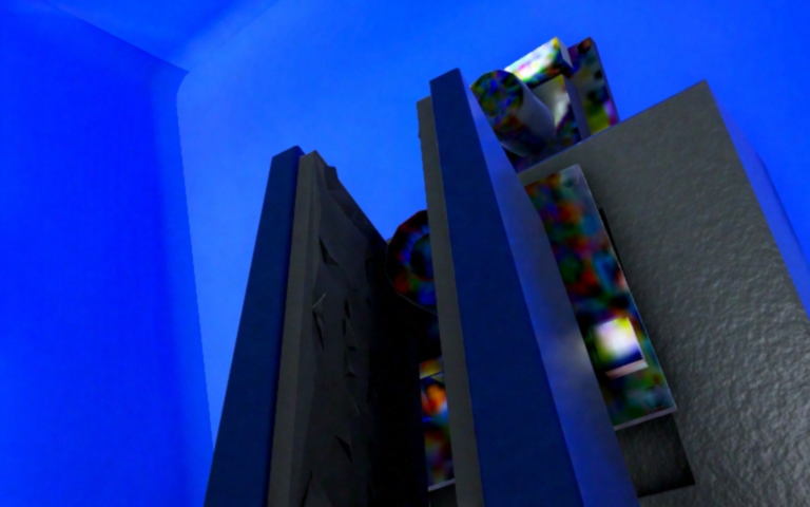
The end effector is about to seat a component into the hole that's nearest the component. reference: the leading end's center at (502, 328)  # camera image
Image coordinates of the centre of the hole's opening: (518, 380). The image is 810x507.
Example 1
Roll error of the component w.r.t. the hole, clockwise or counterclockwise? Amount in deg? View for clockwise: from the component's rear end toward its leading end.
Counterclockwise, 3.5°

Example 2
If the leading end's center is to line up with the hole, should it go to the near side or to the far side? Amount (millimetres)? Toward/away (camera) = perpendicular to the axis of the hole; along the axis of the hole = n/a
Near side, 1.5 mm

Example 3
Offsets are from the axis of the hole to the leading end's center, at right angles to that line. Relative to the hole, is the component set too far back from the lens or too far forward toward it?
Too far back from the lens, 1.5 mm.

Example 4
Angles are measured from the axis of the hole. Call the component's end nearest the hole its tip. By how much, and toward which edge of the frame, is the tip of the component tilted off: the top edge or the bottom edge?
8.7° toward the bottom edge

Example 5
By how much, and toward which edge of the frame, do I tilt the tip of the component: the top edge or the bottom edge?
8.7° toward the top edge

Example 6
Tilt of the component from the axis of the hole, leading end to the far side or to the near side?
Far side

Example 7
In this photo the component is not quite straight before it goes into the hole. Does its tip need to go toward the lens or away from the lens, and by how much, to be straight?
Toward the lens, 8.8°
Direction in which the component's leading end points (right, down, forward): [0.42, 0.34, 0.84]
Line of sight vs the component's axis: 23.6°
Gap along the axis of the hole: 5.4 mm
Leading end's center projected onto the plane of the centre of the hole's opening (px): (519, 333)
